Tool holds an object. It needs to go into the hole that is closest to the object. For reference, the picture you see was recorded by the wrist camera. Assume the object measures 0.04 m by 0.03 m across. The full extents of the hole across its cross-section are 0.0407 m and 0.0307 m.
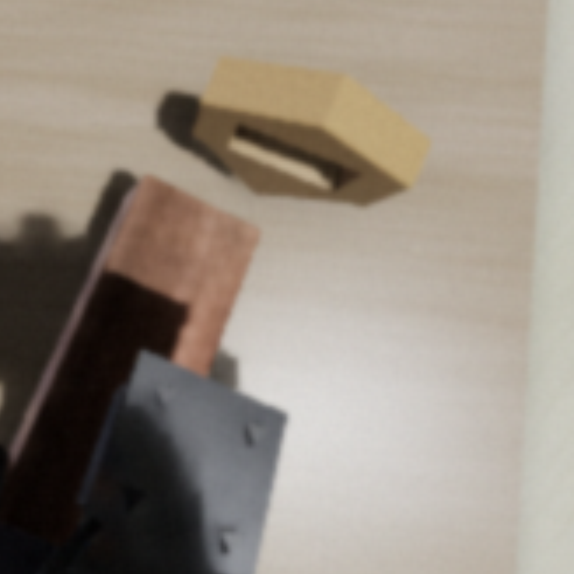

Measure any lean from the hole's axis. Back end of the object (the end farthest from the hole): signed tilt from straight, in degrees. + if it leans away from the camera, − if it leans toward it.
-10°
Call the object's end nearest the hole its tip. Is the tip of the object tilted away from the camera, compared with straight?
Yes
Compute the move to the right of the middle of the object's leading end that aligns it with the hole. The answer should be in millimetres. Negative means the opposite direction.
+23.0
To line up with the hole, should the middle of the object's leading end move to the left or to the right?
right
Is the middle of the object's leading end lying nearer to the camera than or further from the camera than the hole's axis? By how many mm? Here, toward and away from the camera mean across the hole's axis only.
Unclear from this view: probably between 10.0 mm nearer and 7.0 mm further. I'd look again from closer, or from another side.
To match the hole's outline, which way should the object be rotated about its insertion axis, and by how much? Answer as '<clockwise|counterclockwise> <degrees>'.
counterclockwise 12
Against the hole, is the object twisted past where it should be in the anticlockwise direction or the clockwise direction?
clockwise
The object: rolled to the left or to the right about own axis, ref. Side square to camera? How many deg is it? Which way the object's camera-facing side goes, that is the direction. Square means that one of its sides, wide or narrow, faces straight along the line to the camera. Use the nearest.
right, 12°
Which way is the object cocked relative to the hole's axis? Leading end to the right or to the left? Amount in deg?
left, 2°
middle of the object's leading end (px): (189, 211)
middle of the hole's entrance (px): (289, 159)
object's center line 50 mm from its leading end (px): (129, 356)
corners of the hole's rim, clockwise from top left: (239, 123), (363, 174), (333, 191), (227, 147)
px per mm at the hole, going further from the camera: 0.9
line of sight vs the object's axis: 71°
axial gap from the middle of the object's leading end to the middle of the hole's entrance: 30.1 mm
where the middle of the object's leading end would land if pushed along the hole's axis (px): (226, 128)
